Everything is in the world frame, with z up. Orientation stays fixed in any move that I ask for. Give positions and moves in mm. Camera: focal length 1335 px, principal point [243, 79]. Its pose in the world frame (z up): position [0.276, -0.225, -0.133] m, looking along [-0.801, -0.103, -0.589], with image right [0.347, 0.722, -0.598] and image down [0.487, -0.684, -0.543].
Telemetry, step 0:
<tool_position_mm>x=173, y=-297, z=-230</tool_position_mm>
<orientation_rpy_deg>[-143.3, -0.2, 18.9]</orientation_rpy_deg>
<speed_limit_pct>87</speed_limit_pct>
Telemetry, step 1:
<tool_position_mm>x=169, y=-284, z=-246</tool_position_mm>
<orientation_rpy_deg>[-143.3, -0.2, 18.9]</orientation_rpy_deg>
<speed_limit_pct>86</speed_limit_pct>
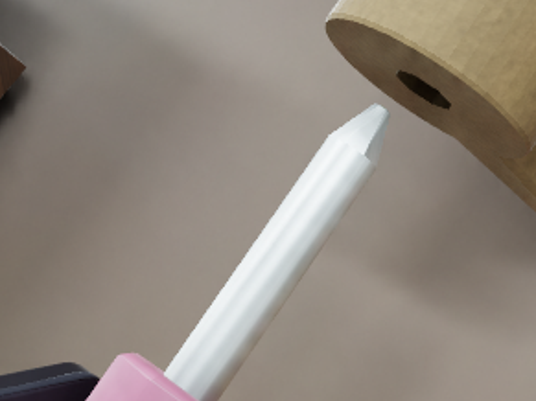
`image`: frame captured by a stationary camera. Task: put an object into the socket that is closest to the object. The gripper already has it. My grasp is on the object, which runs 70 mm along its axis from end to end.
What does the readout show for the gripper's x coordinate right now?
169 mm
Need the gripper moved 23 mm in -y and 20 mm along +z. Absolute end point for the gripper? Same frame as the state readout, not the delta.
x=169, y=-307, z=-226
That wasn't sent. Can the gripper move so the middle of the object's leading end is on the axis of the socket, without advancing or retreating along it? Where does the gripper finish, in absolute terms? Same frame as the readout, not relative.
x=171, y=-283, z=-248
